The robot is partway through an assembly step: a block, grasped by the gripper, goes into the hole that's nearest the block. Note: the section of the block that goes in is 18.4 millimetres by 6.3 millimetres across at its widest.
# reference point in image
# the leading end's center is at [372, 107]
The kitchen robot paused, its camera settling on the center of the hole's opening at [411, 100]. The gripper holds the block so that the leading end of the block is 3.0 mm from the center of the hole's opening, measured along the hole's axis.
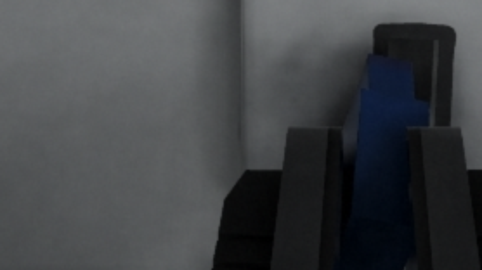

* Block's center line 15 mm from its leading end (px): [373, 181]
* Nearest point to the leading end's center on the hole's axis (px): [411, 109]
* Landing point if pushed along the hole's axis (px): [372, 98]

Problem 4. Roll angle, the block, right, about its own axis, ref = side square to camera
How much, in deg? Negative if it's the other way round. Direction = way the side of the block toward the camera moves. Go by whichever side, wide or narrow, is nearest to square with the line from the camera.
16

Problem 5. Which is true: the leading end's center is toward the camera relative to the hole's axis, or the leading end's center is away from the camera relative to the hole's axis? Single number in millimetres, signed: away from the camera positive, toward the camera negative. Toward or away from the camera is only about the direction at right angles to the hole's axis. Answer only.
-0.5

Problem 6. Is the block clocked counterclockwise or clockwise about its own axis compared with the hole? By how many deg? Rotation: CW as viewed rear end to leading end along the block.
13 deg clockwise

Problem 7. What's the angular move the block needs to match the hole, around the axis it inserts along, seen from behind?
13 degrees counterclockwise

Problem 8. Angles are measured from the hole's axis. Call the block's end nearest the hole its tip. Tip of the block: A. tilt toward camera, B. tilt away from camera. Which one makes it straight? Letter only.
B

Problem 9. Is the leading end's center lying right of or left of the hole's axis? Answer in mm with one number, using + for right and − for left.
-5.5
